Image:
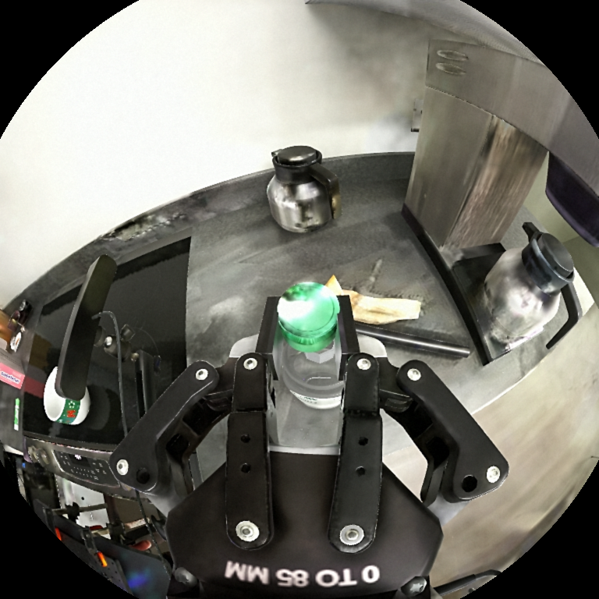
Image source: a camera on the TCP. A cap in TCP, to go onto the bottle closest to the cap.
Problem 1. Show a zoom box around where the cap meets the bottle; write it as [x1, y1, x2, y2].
[280, 300, 380, 400]
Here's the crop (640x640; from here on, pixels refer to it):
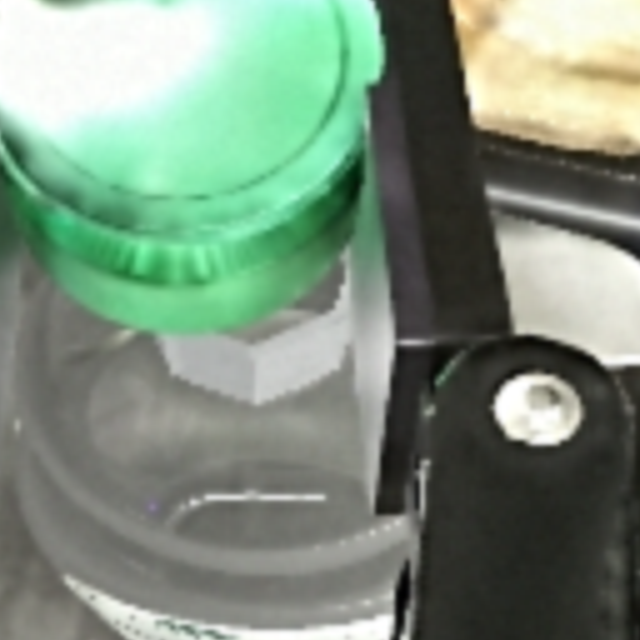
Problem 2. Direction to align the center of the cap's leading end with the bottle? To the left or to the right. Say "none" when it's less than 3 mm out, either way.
Right
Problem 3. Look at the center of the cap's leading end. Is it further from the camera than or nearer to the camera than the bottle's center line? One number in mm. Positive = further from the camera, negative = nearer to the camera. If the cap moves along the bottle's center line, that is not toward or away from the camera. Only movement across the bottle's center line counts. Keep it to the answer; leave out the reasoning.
-3
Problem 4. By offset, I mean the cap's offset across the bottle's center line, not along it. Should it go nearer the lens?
No
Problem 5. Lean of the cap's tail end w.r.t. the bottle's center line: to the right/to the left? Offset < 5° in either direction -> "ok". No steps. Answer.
ok
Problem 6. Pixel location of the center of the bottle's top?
[249, 239]
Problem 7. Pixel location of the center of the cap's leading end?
[187, 163]
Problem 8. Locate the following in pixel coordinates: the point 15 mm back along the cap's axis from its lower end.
[180, 78]
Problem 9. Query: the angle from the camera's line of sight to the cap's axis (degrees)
25°
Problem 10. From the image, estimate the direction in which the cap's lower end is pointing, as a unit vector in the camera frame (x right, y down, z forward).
[0.07, 0.52, 0.85]
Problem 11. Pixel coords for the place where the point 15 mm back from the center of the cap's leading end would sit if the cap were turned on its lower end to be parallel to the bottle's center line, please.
[175, 79]
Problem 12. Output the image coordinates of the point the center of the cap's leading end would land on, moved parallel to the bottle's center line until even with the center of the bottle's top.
[202, 268]
